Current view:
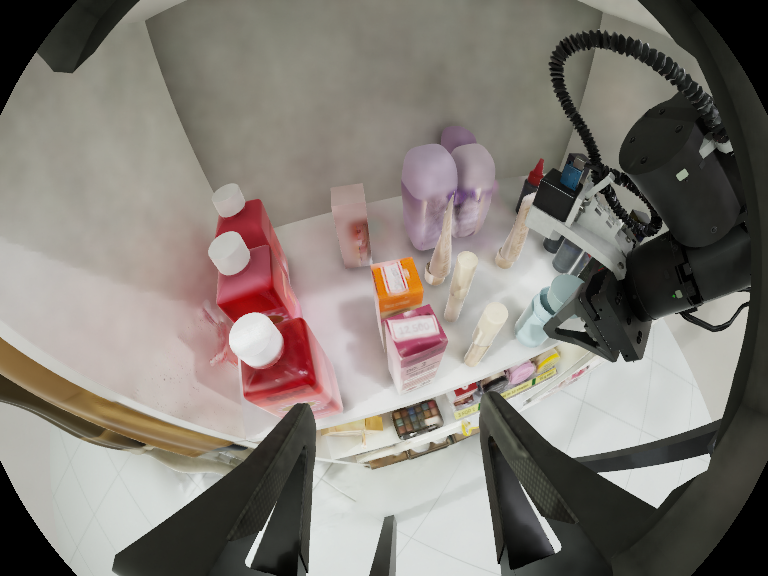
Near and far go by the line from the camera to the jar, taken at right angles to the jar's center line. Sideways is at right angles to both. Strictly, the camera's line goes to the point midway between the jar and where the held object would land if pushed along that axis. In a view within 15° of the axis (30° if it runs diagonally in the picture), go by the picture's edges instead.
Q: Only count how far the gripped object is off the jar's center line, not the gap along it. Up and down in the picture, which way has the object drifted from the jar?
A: Down

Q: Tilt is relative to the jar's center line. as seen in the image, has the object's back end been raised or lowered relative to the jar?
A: it's been raised.

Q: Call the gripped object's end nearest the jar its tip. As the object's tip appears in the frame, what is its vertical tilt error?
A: Tip tilted down
